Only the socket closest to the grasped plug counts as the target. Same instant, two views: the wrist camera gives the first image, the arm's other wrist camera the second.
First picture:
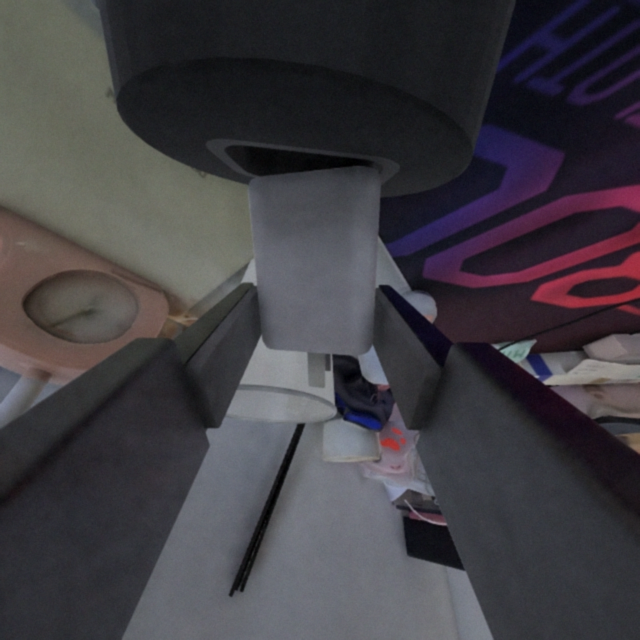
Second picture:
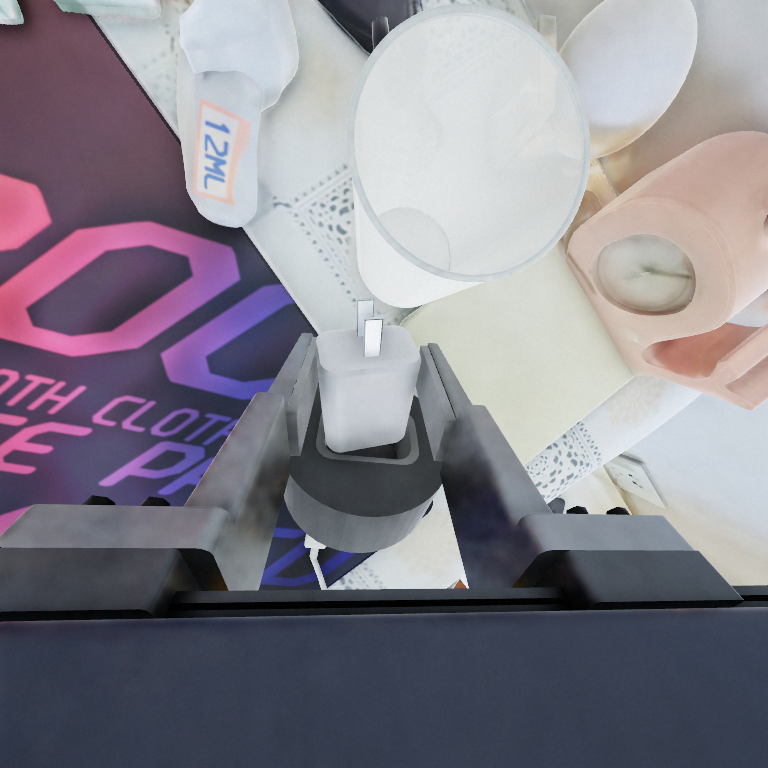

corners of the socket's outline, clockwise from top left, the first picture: (213, 141), (391, 162), (365, 188), (249, 175)
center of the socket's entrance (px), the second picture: (369, 431)
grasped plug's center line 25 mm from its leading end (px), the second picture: (365, 395)
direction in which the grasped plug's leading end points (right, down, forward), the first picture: [-0.02, -0.96, -0.28]
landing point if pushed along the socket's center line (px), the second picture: (362, 432)
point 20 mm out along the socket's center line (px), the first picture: (302, 237)
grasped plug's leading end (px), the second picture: (363, 428)

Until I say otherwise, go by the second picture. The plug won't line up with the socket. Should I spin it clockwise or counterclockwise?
Spin it 13° clockwise.

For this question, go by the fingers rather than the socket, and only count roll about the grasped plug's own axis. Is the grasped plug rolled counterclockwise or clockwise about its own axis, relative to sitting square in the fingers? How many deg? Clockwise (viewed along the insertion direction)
13° counterclockwise
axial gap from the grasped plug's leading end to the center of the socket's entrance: 3.1 mm
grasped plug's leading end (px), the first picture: (316, 182)
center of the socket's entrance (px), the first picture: (306, 170)

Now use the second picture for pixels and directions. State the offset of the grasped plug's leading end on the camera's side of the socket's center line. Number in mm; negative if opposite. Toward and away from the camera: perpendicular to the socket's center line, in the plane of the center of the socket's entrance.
1.0
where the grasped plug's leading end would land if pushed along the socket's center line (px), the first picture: (317, 171)
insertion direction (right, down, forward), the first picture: [0.09, -0.93, -0.35]

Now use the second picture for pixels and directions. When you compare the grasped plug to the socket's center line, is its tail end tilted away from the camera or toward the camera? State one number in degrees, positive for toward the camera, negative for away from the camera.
6

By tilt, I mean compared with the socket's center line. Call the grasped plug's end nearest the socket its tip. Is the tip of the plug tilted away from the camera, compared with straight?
Yes

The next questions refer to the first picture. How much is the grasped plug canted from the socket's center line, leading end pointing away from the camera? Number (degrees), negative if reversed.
5

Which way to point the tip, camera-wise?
Toward the camera.
